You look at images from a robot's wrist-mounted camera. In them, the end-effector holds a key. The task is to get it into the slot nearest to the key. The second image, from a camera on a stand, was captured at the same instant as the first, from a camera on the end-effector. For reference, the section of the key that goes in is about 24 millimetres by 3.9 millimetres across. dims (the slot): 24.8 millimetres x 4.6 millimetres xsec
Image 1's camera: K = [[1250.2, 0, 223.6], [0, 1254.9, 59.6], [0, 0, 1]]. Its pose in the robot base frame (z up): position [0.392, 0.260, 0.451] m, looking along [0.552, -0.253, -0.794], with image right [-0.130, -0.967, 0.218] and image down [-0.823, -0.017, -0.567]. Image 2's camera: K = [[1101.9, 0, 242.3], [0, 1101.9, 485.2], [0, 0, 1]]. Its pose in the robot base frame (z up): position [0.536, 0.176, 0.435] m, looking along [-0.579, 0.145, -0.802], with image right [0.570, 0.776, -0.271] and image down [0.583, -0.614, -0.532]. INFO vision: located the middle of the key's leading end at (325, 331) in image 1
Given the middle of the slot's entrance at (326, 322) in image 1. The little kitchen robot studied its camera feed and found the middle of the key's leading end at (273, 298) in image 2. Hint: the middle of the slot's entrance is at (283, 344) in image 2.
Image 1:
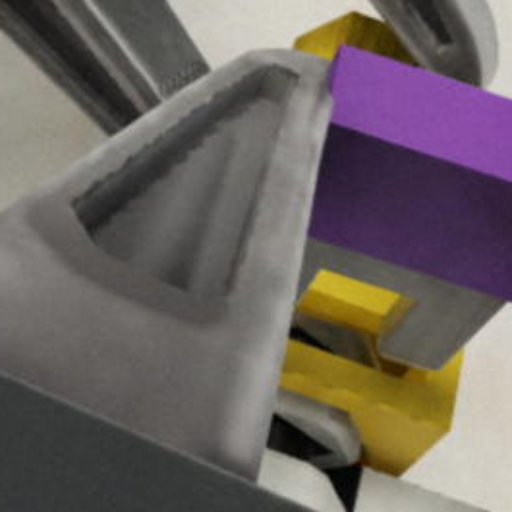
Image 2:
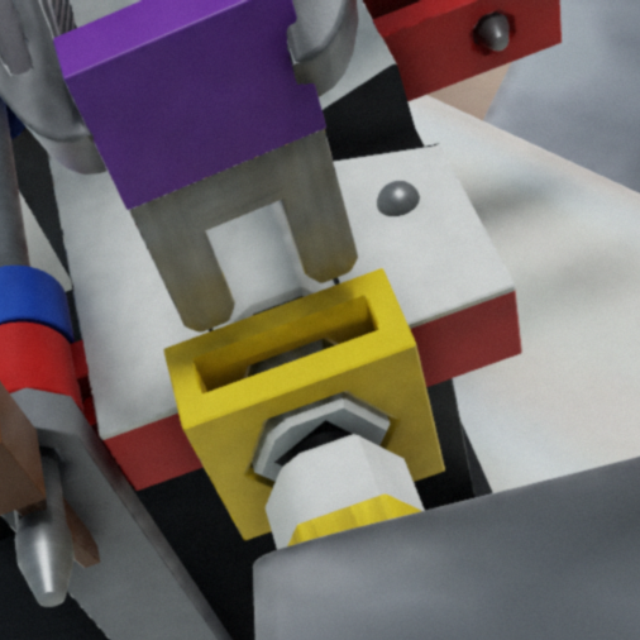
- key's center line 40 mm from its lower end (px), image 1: (464, 142)
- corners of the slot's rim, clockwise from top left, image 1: (229, 260), (435, 335), (426, 386), (214, 309)
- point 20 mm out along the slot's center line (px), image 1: (383, 241)
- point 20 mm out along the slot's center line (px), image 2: (243, 236)
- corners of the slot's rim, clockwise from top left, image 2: (192, 359), (365, 295), (378, 328), (201, 393)
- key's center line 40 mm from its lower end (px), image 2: (174, 32)
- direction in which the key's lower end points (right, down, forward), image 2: [0.28, 0.55, 0.79]
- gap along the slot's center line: 5.0 mm
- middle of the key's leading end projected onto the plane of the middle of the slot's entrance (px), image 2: (282, 323)
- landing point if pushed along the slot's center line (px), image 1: (312, 349)

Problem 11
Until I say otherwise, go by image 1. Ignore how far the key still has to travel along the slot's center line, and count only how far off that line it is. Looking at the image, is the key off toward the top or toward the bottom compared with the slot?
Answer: It's off toward the bottom of the image.

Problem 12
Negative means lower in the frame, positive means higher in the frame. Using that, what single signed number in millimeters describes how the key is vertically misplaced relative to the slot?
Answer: -3.3 mm

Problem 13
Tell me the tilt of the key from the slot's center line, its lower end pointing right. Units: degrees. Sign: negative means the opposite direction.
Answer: 0.2

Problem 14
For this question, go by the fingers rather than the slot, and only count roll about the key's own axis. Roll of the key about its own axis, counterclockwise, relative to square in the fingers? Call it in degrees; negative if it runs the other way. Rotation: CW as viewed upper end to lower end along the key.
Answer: 6.7

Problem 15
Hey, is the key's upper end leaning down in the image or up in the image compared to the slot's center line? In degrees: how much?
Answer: down, 1.0°

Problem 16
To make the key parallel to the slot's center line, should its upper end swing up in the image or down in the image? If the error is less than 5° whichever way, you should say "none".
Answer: none

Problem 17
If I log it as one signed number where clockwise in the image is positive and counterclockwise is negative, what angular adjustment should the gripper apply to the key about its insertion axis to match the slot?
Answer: 2.5°

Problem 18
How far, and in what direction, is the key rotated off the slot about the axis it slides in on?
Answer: 2.5 degrees counterclockwise
